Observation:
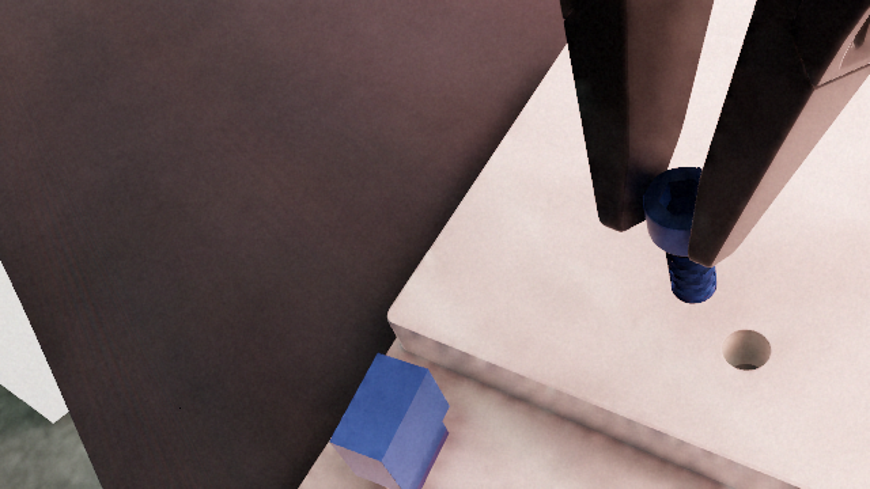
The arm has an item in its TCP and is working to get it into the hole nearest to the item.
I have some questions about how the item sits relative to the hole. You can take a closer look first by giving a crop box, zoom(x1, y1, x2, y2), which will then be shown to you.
zoom(580, 130, 870, 420)
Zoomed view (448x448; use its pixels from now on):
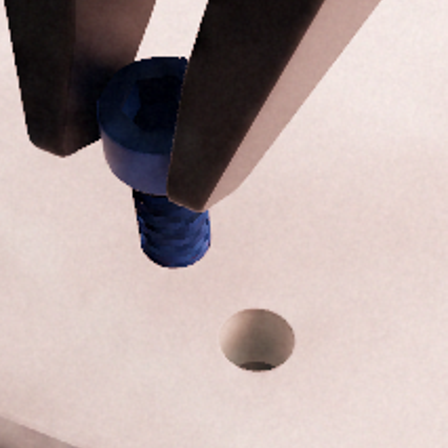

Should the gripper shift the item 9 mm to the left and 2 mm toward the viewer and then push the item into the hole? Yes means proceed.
No. That move goes the wrong way. Tilt the item's back end 3° away from the viewer, pivoting on its lower end. Move the item 9 mm to the right and 2 mm toward the viewer. Then guide it straight in.

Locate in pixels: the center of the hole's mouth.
x=256, y=339

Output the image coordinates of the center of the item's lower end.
x=175, y=241

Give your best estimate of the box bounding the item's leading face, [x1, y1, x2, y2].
[140, 211, 211, 271]

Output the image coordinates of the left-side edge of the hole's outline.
x=219, y=339

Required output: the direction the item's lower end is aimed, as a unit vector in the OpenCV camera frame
[0.27, 0.54, 0.79]

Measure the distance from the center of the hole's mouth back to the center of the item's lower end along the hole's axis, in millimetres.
21

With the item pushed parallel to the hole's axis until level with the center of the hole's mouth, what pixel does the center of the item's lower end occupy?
x=183, y=329

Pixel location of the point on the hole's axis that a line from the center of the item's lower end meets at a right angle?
x=255, y=250
